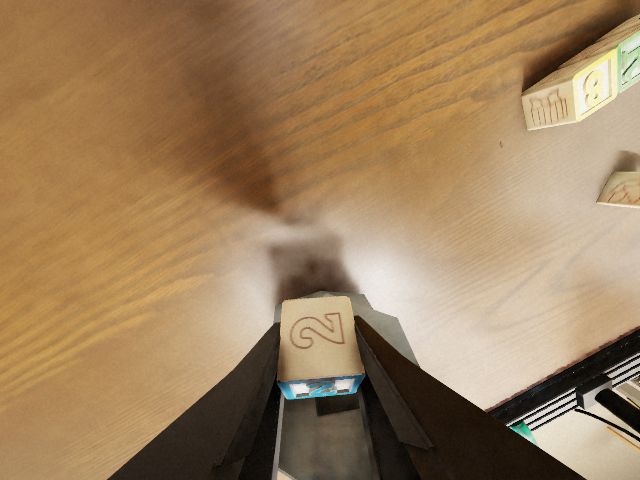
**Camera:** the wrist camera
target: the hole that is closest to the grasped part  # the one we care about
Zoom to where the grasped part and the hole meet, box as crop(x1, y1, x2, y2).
crop(230, 240, 470, 480)
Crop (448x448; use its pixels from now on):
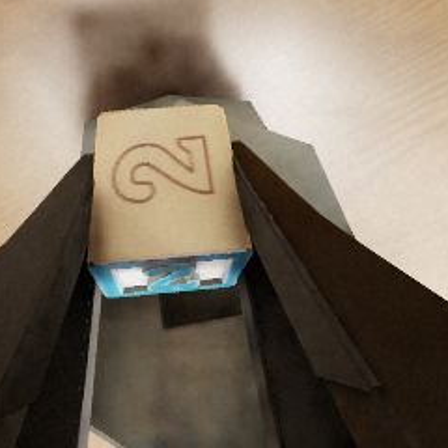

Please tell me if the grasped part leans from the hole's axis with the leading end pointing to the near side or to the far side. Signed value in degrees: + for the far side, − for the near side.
1

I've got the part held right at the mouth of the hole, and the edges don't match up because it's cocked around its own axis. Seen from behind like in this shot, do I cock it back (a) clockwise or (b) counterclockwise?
b

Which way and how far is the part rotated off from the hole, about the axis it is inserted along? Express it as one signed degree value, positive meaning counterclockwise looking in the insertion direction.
-4°

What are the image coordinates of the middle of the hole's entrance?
(210, 246)

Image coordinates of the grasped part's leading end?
(166, 220)

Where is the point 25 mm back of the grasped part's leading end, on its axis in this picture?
(165, 181)

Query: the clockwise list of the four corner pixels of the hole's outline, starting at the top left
(148, 196), (246, 181), (283, 306), (162, 330)

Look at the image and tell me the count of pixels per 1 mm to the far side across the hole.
4.1

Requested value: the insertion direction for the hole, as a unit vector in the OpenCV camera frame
[-0.01, 0.74, 0.67]

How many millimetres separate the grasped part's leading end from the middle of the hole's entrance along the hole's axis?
14.4 mm

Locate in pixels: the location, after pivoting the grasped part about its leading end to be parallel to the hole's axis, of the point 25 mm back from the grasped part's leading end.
(167, 180)

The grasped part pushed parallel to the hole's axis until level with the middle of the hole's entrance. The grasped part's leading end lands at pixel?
(165, 237)
